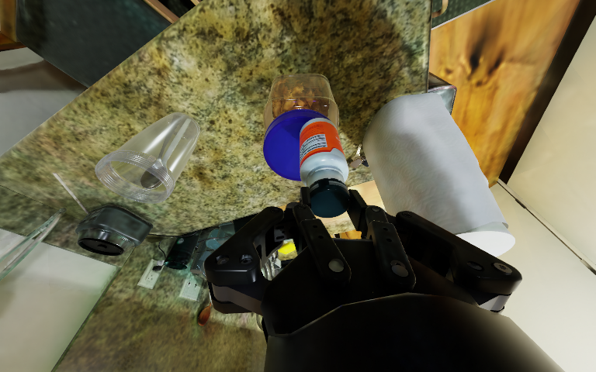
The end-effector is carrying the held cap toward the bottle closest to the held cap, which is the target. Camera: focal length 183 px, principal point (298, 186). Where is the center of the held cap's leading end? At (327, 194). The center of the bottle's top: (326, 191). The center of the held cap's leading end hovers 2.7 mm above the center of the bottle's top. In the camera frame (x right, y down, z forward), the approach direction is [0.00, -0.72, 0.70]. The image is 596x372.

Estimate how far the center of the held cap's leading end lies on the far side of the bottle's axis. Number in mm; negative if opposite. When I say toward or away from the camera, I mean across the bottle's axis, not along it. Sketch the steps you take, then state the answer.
Leading end at (327, 194), bottle at (326, 191)
Gap along the axis ≈ 2.7 mm
Pushed straight on, it lands at (327, 192)
Its miss has a component of 0.4 px away from the camera
Scale that way ≈ 0.7 px/mm
Offset = 0.4 / 0.7 = 0.6 mm
Answer: 0.6
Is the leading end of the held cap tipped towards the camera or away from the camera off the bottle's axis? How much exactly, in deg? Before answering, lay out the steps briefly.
If it were straight, the held cap would be seen about 49° from end-on
It's seen about 45° from end-on
Its back end leans 49 - 45 = 4° towards the camera, so its leading end points away from the camera
Answer: Away, 4 degrees
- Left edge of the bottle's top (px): (307, 194)
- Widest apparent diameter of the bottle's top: 39 px
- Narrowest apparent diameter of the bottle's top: 25 px
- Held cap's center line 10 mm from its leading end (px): (328, 201)
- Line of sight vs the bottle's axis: 48 degrees
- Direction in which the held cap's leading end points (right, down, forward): [0.01, -0.66, 0.75]
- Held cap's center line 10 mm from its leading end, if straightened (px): (328, 202)
